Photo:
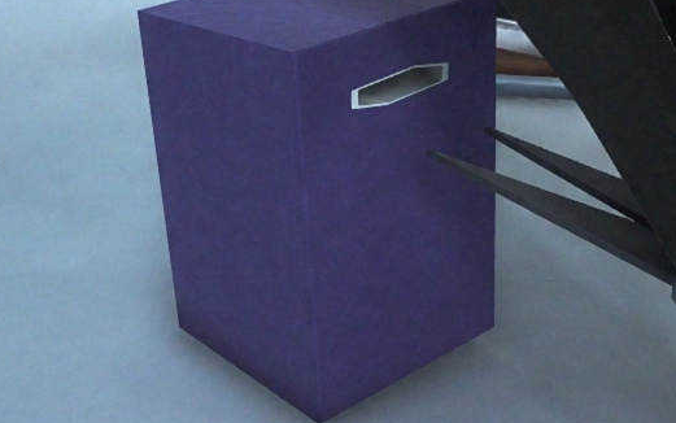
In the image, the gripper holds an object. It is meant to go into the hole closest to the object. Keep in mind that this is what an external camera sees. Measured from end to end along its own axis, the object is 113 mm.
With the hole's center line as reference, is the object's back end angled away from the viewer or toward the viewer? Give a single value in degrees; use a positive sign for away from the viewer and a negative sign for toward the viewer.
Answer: 3
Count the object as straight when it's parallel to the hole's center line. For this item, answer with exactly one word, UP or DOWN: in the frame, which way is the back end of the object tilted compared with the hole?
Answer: DOWN
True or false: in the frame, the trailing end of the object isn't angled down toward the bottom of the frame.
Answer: False
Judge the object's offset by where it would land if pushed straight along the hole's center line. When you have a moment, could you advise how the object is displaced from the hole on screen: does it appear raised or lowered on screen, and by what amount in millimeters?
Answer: Lowered, 5.6 mm
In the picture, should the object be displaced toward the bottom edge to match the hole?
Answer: No
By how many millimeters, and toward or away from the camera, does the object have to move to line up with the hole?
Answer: 8.9 mm toward the camera.
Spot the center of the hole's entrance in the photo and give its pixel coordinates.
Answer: [401, 85]
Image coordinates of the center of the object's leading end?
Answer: [456, 140]
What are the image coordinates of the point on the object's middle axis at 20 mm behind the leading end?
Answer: [567, 190]
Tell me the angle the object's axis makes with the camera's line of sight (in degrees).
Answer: 55
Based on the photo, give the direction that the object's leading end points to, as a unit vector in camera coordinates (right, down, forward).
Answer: [-0.58, -0.37, 0.73]
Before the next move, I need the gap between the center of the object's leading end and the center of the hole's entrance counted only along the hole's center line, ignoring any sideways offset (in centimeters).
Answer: 0.59
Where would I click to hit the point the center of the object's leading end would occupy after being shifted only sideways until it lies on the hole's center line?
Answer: [430, 92]
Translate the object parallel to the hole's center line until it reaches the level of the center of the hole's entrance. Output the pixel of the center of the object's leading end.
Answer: [427, 131]
